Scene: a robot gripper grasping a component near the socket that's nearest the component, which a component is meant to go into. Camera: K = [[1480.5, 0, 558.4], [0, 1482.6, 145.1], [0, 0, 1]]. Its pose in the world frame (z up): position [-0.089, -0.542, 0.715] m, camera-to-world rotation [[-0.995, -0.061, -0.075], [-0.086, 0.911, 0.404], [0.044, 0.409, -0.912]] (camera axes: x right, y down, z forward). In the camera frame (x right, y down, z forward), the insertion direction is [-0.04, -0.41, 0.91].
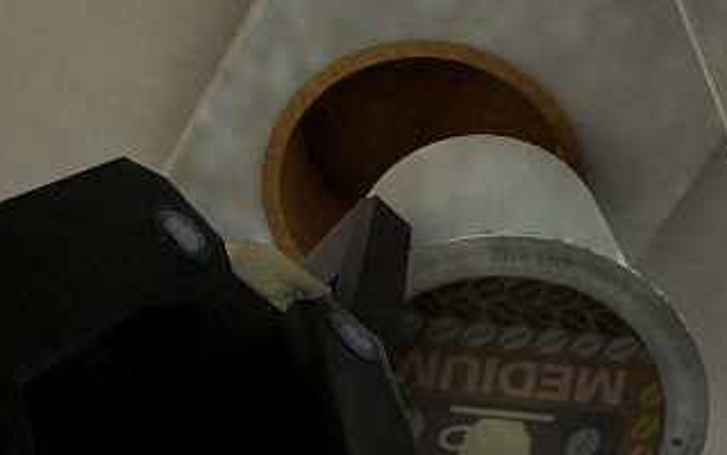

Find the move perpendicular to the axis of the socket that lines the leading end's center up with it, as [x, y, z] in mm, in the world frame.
[8.4, -4.0, 0.0]
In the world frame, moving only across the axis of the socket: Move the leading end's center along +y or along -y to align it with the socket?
-y
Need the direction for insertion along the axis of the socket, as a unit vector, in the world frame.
[0.00, 0.00, -1.00]
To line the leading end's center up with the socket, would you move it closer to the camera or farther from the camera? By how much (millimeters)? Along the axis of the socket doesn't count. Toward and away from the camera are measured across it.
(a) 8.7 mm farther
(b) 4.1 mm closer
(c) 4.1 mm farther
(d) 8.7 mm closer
b
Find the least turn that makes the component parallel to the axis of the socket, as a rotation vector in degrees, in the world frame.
[0, 3, 0]
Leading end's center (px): x=478, y=247
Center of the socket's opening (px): x=424, y=191
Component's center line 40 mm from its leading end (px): x=495, y=403
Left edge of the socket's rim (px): x=278, y=185
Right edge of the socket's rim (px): x=568, y=198
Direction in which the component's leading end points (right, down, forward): [-0.10, -0.41, 0.91]
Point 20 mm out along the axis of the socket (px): x=419, y=255
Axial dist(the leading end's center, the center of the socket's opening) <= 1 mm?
No
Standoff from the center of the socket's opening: 9.1 mm
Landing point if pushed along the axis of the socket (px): x=479, y=219
